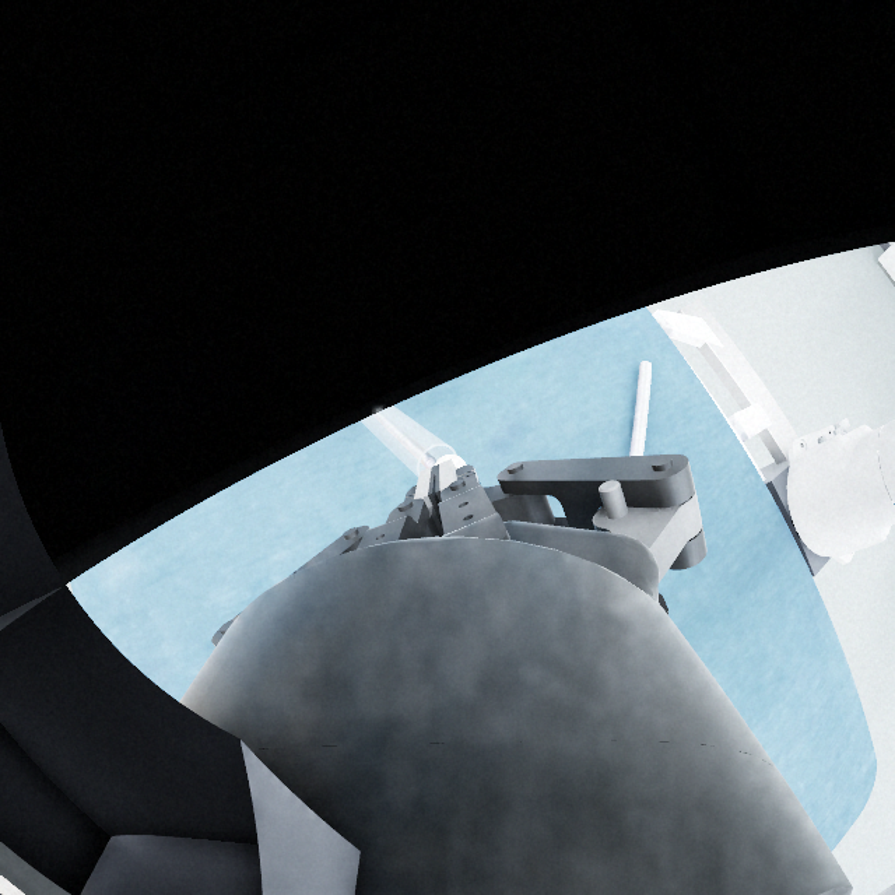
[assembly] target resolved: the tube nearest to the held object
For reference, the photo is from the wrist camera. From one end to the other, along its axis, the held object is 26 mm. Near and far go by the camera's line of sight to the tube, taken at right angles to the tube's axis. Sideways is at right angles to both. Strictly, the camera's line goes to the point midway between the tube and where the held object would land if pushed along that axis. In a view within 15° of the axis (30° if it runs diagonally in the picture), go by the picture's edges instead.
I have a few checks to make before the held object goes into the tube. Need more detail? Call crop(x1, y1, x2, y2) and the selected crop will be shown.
crop(370, 400, 510, 540)
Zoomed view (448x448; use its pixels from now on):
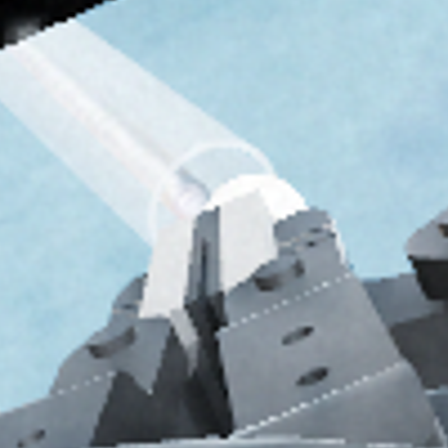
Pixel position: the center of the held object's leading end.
(255, 223)
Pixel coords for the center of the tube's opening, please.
(216, 209)
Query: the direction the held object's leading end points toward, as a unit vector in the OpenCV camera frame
[0.00, -0.27, 0.96]
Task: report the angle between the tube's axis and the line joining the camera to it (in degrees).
34°
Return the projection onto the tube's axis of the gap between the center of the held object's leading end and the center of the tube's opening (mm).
6 mm
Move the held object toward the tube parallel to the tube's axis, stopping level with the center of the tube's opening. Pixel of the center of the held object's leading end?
(237, 209)
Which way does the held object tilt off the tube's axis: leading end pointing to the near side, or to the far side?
far side
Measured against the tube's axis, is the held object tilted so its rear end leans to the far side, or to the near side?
near side
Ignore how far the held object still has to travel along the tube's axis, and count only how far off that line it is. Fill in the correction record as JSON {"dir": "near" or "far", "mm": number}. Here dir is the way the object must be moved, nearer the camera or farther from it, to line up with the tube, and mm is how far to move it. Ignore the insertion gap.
{"dir": "near", "mm": 3}
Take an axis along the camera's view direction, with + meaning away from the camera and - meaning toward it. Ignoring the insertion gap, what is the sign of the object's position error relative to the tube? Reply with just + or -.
+
